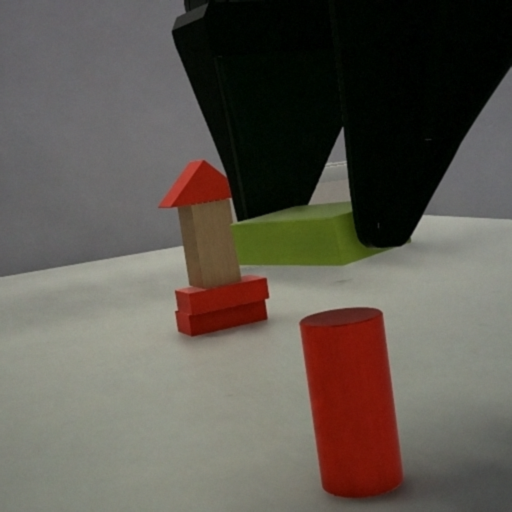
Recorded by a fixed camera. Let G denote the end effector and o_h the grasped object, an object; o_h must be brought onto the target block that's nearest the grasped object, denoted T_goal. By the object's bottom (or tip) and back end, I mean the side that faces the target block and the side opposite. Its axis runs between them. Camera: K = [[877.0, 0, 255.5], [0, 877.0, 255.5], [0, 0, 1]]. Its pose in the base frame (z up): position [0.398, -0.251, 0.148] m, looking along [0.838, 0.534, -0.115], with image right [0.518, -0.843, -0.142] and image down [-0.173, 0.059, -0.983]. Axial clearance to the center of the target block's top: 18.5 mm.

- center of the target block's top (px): [340, 316]
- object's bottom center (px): [320, 254]
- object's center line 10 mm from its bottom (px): [313, 221]
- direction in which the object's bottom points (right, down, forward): [0.21, 0.97, 0.13]
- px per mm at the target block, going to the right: 3.4
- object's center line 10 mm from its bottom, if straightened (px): [316, 220]
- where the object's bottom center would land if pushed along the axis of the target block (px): [329, 316]
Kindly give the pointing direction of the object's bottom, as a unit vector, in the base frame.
[0.05, -0.05, -1.00]
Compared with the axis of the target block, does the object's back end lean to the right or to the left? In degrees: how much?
left, 4°
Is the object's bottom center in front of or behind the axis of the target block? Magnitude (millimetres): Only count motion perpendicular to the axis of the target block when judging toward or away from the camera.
behind, 1.3 mm
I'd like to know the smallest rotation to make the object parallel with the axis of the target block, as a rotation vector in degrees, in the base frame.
[3, 3, 0]
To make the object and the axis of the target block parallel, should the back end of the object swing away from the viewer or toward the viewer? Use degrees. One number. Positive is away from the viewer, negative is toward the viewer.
1
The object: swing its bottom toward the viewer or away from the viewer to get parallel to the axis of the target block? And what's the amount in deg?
toward, 1°
